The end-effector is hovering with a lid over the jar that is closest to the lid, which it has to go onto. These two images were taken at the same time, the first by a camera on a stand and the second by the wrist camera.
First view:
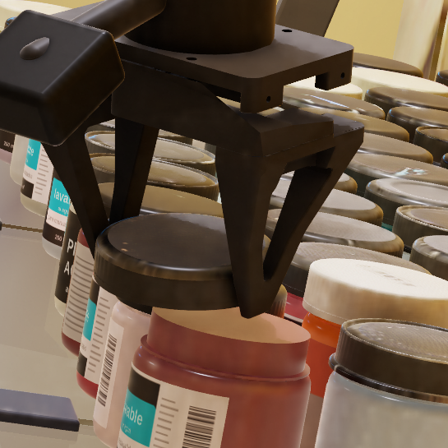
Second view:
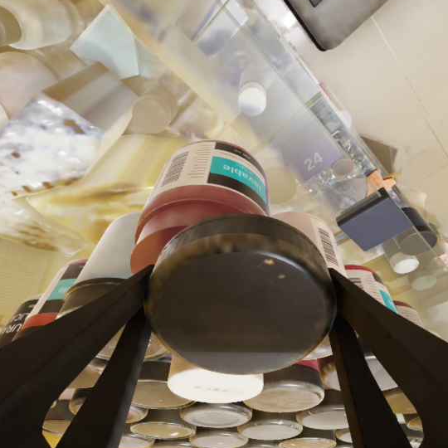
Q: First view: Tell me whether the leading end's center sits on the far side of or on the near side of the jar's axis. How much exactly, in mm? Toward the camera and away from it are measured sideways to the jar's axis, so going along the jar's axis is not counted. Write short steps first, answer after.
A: The first view: leading end at x=184, y=277, jar at x=231, y=321
The second view: leading end at x=241, y=288, jar at x=199, y=274
Let g be the gap along the axis, d the offset away from the first view's camera, and s the offset to the right in the first view
s ≈ -20.6 mm
In the first view it looks 13.2 mm out along the axis: 0.98 g + 0.2 d = 13.2
In the second view it looks 17.3 mm across the axis (right is positive): 0.73 d - 0.69 s = 17.3
Solving: g = 12.6 mm, d = 4.2 mm
Answer: 4.2 mm to the far side

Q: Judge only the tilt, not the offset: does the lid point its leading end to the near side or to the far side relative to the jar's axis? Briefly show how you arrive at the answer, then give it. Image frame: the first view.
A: If it were straight, the lid would be seen about 79° from end-on
It's seen about 70° from end-on
Its tail end leans 79 - 70 = 9° to the near side, so its leading end points to the far side
Answer: far side

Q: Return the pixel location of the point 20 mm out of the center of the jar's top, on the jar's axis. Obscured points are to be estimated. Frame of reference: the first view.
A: x=240, y=270

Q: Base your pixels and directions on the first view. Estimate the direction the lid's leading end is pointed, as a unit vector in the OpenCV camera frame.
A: [-0.07, 0.93, 0.36]

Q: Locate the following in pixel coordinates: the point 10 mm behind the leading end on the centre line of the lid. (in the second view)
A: x=240, y=308

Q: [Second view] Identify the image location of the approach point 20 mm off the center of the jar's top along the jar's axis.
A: x=192, y=316

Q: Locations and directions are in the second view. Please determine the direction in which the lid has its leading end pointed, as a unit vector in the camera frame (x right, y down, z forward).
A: [0.00, -0.44, 0.90]

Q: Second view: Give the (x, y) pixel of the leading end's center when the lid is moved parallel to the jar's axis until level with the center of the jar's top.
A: x=242, y=263

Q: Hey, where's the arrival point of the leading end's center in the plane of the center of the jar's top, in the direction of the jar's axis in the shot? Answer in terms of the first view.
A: x=178, y=309
